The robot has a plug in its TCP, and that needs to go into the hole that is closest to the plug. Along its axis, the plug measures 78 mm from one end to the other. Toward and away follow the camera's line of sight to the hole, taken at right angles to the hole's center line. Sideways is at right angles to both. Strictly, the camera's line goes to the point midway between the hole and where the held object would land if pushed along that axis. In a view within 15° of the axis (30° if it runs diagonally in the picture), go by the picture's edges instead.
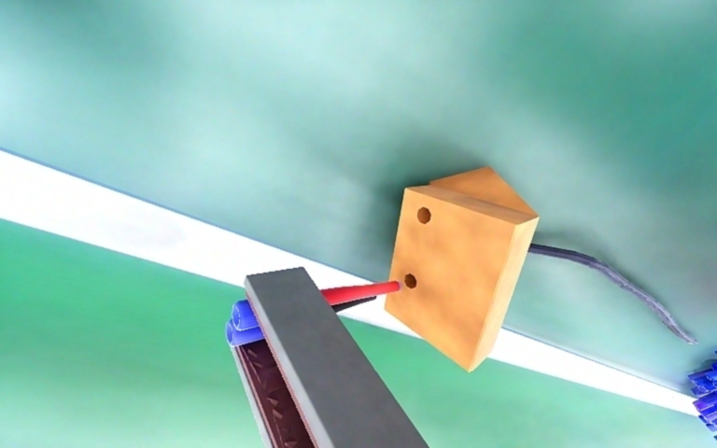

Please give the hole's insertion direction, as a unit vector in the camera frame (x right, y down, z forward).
[0.74, -0.15, 0.65]

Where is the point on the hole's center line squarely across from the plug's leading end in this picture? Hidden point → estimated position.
(408, 282)

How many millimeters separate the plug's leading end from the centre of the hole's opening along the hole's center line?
1.6 mm

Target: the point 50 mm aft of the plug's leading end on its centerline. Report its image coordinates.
(311, 305)

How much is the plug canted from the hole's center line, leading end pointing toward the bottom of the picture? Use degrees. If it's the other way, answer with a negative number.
7

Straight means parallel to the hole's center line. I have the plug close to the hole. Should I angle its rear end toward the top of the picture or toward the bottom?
Bottom

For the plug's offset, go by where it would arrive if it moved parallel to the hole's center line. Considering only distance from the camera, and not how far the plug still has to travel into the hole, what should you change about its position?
Move it closer to the camera

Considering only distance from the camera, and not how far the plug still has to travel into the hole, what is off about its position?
It is too far from the camera

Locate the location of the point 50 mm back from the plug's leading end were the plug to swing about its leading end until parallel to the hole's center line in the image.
(312, 323)

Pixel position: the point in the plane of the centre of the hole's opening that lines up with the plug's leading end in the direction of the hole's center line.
(402, 284)

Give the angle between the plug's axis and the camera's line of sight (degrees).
42°

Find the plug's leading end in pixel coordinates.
(400, 285)

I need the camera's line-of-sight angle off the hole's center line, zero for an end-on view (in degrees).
43°

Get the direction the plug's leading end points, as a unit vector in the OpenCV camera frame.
[0.75, -0.01, 0.67]

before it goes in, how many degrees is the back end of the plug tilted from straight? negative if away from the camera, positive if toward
+4°

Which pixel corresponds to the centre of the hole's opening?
(410, 281)
